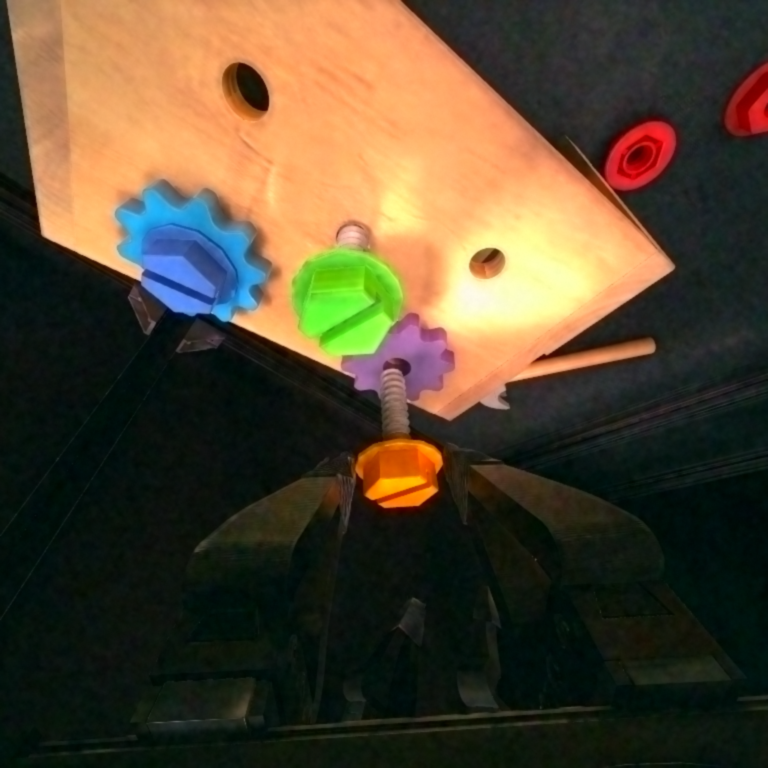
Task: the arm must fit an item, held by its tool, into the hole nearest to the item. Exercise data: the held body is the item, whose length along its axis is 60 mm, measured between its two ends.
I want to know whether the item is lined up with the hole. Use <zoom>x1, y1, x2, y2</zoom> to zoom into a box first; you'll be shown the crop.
<zoom>300, 320, 420, 440</zoom>
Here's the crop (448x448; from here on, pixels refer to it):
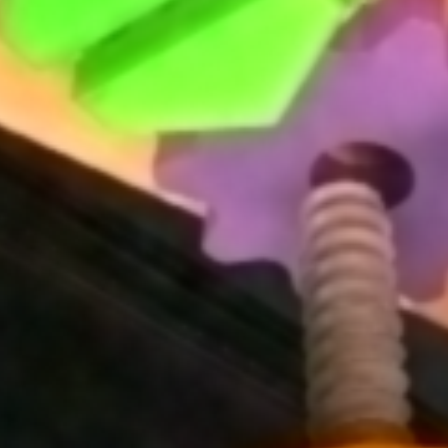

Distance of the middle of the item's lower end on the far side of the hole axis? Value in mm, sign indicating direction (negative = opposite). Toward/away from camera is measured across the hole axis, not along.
3

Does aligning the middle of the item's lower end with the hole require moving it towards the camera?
yes

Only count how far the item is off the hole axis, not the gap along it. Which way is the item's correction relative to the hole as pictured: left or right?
Right
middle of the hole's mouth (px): (362, 179)
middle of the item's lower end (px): (340, 207)
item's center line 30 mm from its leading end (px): (355, 399)
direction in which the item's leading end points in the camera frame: [-0.04, -0.73, 0.68]
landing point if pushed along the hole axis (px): (341, 196)
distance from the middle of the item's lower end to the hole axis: 4 mm
